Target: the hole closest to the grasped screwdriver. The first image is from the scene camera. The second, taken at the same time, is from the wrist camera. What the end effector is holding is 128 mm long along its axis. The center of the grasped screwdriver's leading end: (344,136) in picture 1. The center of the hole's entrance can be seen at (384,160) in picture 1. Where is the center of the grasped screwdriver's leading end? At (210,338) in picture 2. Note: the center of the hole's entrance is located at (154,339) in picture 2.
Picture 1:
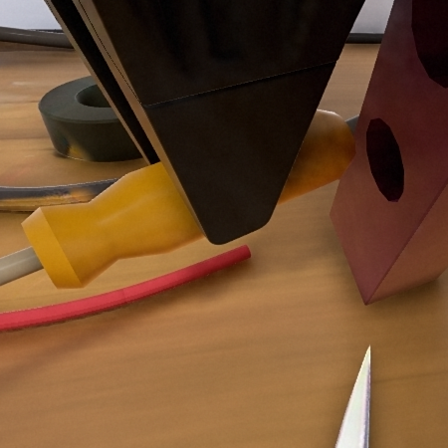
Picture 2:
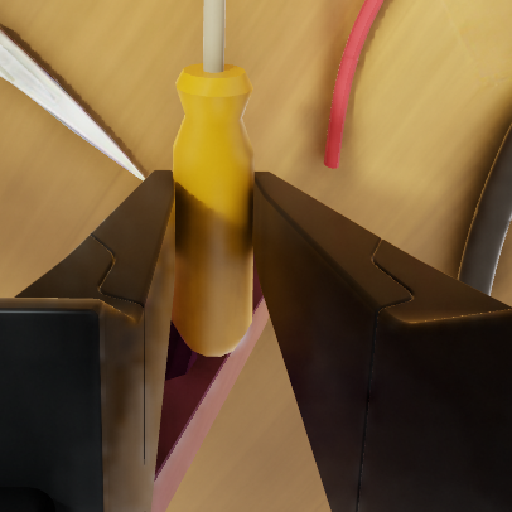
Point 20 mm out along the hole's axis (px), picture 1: (293,181)
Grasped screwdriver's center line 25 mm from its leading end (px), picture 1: (238,177)
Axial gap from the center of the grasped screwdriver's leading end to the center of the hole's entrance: 4.8 mm
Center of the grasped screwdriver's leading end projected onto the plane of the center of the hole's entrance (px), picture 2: (204,356)
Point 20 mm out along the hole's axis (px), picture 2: (175,260)
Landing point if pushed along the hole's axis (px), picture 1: (363,132)
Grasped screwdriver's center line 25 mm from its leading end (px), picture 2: (211,229)
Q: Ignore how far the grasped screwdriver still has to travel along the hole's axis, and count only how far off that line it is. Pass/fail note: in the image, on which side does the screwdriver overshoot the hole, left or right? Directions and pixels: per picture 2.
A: Right
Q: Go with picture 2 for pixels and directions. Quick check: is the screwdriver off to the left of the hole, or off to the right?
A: It's off to the right.
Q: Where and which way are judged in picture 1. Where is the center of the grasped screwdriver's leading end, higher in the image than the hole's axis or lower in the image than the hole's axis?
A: Higher
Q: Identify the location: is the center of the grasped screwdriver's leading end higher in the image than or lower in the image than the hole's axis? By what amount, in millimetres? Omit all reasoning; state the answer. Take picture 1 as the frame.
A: 7.2 mm higher
